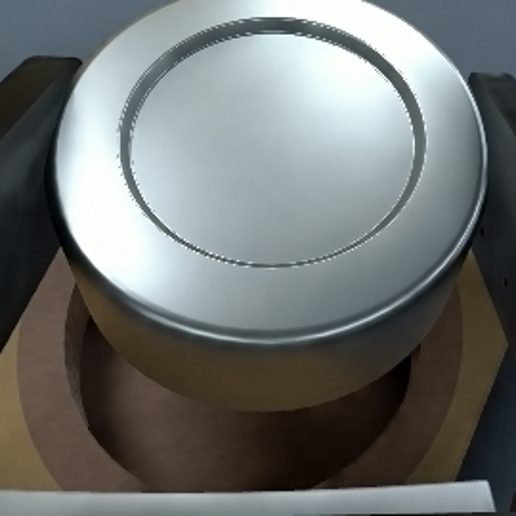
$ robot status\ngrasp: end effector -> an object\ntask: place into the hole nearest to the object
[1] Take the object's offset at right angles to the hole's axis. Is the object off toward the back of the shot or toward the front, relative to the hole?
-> Toward the back

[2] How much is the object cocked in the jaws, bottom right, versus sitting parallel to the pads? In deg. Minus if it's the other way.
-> 0.2

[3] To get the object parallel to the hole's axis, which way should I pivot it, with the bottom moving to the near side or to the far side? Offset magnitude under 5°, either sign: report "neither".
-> neither
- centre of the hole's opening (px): (249, 306)
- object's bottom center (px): (274, 213)
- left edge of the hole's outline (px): (65, 318)
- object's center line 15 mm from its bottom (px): (275, 156)
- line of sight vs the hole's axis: 24.1°
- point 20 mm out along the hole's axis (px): (246, 247)
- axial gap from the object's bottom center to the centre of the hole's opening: 22 mm
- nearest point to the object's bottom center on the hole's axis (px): (246, 240)
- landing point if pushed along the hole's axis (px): (273, 280)
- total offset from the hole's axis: 6 mm
